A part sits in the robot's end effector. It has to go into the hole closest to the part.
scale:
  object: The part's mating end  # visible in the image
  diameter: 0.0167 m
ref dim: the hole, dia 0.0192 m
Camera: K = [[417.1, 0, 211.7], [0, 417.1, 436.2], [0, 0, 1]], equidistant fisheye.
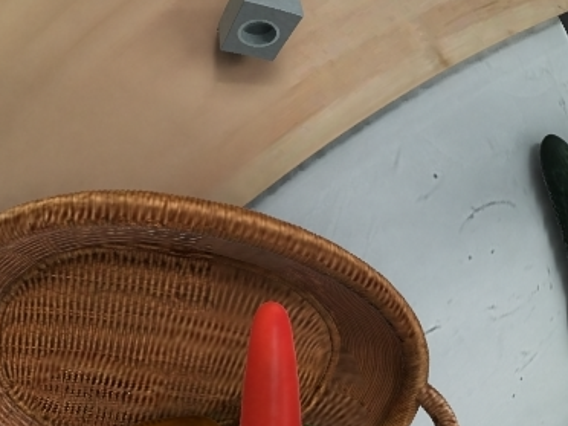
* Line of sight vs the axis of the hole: 40.4°
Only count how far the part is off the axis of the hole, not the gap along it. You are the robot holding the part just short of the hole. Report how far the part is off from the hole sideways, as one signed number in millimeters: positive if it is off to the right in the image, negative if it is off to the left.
-4.6 mm
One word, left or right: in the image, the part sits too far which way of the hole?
left
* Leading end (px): (271,301)
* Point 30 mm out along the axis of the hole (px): (263,67)
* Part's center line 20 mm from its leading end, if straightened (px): (272,347)
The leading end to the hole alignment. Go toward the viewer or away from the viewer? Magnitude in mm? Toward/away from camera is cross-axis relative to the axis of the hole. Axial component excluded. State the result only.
5.6 mm toward
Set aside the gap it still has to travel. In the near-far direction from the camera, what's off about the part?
It's too far from the camera.
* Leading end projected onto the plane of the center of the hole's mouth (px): (251,40)
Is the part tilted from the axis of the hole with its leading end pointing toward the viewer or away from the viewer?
Toward
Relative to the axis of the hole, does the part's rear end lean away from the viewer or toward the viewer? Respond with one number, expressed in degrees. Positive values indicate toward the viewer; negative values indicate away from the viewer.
-9.4
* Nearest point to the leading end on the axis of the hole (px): (281,298)
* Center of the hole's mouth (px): (258,33)
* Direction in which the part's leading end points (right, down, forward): [-0.04, -0.97, -0.25]
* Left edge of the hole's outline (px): (241,34)
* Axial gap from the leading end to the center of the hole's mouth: 160.3 mm
